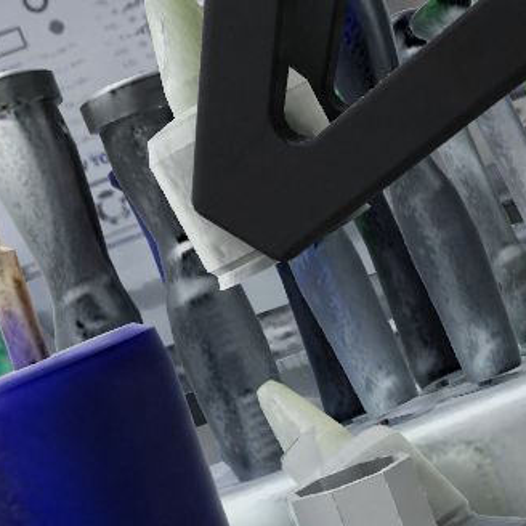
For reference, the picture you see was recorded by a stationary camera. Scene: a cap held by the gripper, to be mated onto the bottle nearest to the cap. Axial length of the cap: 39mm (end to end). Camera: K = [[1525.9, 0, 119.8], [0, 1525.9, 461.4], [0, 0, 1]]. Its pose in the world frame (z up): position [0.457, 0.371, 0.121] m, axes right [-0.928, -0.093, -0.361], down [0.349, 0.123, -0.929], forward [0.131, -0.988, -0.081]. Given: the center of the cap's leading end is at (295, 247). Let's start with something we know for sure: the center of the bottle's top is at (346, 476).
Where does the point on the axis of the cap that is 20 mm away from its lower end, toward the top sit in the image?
(221, 113)

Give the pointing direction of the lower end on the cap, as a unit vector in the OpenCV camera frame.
[0.49, 0.86, 0.13]

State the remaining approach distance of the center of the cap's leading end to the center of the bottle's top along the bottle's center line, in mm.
31.0 mm

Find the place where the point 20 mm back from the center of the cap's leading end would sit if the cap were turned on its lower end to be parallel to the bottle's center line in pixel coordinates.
(241, 104)

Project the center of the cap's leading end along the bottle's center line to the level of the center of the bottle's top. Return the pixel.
(376, 465)

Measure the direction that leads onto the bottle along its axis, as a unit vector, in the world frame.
[0.00, 0.00, -1.00]

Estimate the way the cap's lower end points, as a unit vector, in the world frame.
[-0.14, -0.07, -0.99]

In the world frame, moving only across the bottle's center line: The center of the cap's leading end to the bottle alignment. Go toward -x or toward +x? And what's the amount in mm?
+x, 4.2 mm

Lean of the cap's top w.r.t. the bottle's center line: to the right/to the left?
Left

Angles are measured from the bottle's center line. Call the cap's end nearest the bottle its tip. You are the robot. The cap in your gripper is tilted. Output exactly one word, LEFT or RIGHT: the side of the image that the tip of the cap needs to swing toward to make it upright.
LEFT

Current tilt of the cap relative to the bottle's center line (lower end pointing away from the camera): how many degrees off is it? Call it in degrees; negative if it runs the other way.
+4

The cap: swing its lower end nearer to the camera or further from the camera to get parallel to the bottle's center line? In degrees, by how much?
Nearer, 4°
